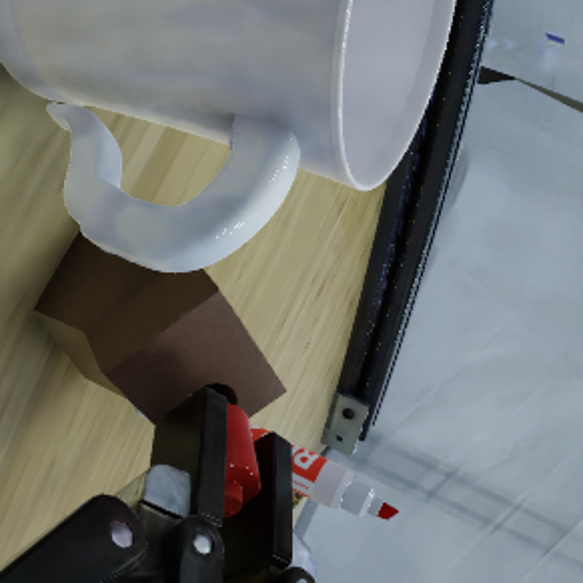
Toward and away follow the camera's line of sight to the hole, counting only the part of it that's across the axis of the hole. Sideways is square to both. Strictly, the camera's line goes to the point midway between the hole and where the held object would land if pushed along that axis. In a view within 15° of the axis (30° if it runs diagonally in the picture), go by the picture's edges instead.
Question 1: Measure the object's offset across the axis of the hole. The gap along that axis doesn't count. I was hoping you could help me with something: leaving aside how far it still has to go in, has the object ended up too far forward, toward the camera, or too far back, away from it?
forward
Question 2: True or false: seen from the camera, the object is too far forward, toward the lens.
True
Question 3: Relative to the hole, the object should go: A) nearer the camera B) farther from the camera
B
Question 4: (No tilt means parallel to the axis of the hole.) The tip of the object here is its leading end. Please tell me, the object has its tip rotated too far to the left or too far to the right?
Too far to the right.
